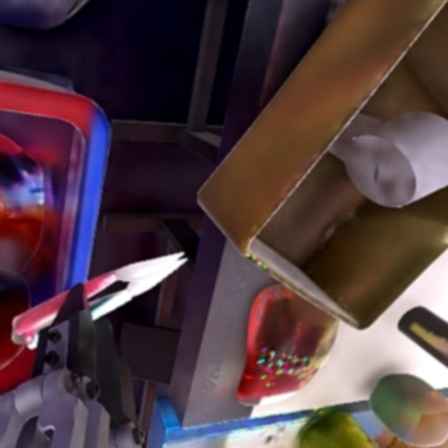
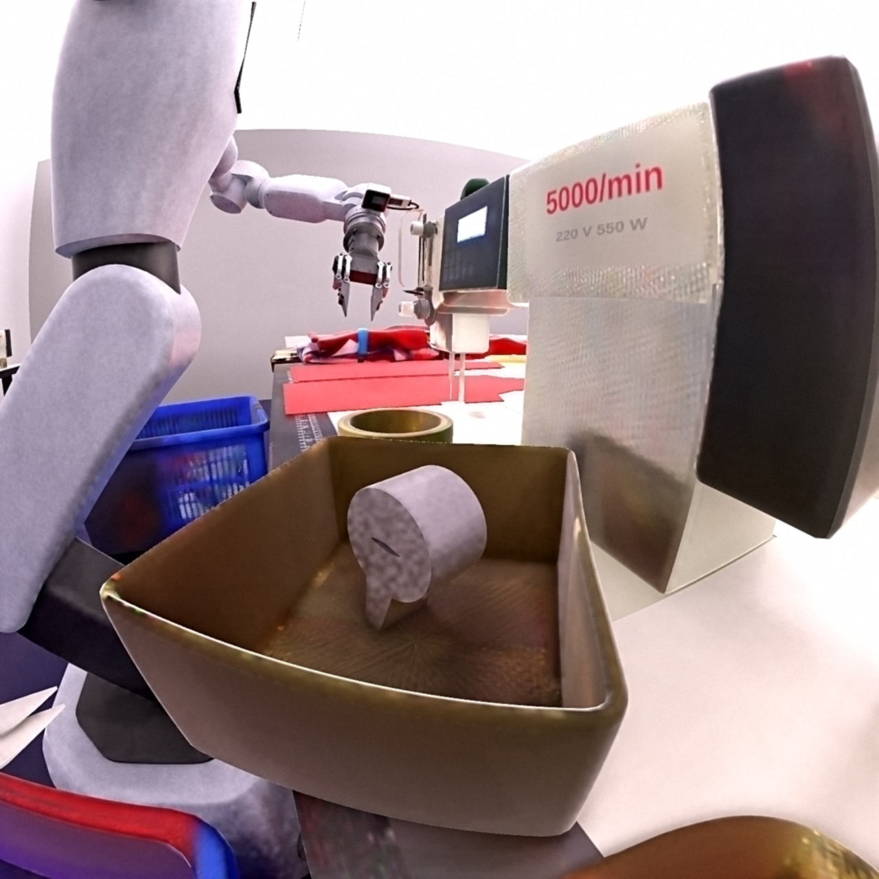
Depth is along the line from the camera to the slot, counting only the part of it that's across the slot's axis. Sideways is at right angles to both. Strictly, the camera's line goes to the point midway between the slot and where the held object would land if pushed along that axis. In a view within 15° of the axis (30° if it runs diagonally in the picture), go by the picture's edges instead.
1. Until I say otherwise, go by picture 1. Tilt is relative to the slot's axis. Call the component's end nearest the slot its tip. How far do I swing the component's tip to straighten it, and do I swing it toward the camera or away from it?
10°, away from the camera

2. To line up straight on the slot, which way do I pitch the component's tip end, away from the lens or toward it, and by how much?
Away from the lens, 10°

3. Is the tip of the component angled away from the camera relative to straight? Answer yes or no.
no

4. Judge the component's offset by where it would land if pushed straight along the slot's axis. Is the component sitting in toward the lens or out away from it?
out

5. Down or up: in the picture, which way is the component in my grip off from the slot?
up
